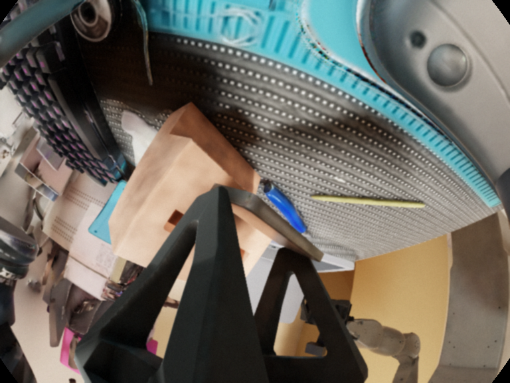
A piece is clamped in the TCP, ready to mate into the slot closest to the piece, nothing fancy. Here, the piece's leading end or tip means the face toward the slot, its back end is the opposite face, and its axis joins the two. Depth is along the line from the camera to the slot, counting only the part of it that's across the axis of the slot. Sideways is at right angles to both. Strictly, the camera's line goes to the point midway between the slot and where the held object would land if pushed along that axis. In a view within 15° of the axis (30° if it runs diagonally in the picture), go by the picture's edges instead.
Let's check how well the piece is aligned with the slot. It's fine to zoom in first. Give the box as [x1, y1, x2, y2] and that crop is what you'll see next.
[130, 140, 330, 340]
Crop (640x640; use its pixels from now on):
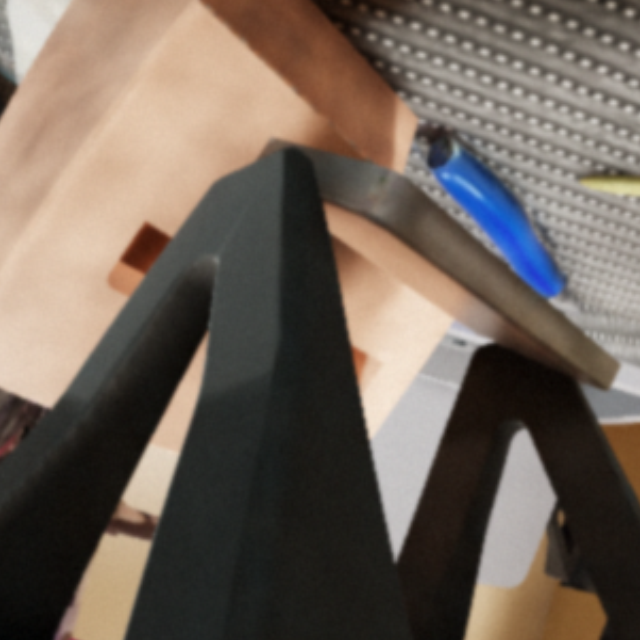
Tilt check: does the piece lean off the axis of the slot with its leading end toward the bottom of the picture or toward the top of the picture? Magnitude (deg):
down, 5°
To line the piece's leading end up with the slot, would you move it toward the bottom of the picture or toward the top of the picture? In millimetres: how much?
down, 21.3 mm
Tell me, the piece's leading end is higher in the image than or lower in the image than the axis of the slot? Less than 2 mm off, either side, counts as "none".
higher
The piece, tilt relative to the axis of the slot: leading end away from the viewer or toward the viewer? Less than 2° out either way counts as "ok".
away
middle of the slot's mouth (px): (266, 332)
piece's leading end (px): (383, 253)
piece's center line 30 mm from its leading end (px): (537, 315)
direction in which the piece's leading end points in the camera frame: [-0.63, -0.15, 0.76]
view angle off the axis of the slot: 43°
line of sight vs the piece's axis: 41°
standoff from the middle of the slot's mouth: 13.6 mm
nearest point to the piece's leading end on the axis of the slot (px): (311, 374)
